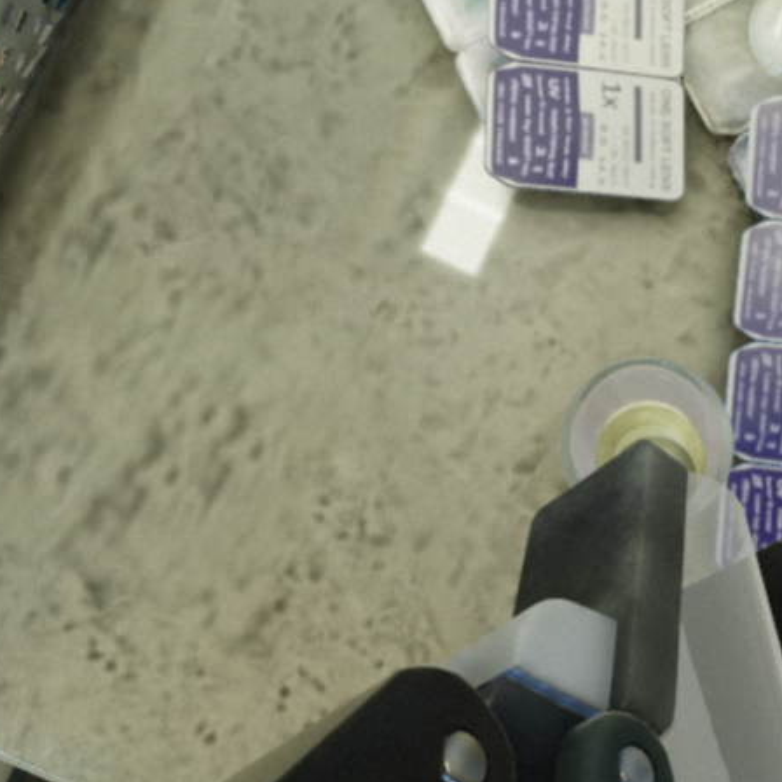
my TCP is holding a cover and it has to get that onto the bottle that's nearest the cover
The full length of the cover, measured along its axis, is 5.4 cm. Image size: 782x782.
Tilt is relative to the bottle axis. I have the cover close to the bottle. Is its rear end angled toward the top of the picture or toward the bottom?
Bottom
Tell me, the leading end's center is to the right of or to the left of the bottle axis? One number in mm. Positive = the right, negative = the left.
+1.6
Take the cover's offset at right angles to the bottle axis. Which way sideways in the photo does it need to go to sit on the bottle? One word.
left
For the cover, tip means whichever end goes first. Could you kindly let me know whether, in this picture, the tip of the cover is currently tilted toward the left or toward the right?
The tip is tilted toward the left.
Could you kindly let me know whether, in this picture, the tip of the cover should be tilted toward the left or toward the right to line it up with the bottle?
The tip should be tilted toward the right.
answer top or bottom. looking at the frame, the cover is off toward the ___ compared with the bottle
bottom
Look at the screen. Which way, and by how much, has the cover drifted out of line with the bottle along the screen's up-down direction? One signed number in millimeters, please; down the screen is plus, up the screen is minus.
+6.2 mm
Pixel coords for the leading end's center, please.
[667, 534]
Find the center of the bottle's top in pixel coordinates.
[654, 478]
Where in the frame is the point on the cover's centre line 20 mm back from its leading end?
[685, 642]
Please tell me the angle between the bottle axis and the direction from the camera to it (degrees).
7
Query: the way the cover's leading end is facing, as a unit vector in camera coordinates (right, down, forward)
[-0.13, -0.53, 0.84]
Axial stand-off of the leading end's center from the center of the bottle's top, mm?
Hard to tell when looking along the axis: roughly 0 to 14 mm. A side view would settle it.
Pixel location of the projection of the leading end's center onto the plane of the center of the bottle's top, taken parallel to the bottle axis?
[665, 522]
